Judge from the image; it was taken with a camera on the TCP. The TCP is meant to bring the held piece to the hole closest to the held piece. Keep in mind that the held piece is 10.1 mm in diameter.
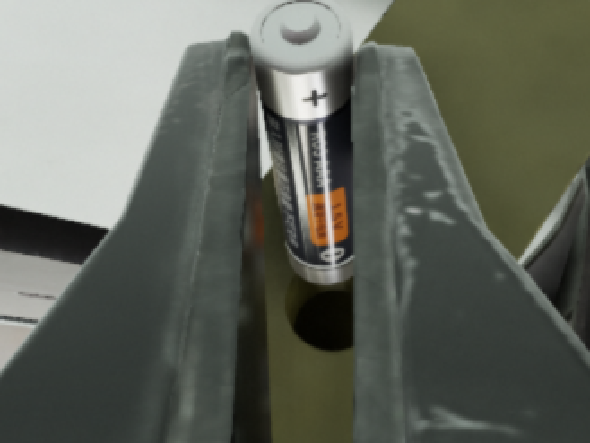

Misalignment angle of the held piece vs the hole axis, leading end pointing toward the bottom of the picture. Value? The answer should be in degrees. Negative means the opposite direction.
18
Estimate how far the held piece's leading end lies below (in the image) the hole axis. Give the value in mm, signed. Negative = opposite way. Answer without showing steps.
-6
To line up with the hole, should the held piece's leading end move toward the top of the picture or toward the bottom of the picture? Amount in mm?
Down, 6 mm
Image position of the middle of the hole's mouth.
x=332, y=303
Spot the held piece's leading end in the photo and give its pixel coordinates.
x=327, y=253
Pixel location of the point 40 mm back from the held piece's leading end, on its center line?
x=302, y=46
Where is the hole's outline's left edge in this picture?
x=284, y=303
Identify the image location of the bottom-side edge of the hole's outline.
x=333, y=351
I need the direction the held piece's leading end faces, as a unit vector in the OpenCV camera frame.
[0.09, 0.54, 0.83]
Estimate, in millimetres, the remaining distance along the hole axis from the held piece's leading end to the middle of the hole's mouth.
Hard to tell from nearly end-on: probably 0 to 13 mm. A look from the side would settle it.
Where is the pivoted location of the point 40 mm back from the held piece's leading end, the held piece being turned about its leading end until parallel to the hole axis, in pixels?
x=319, y=162
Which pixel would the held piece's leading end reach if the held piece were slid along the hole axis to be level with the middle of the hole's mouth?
x=328, y=261
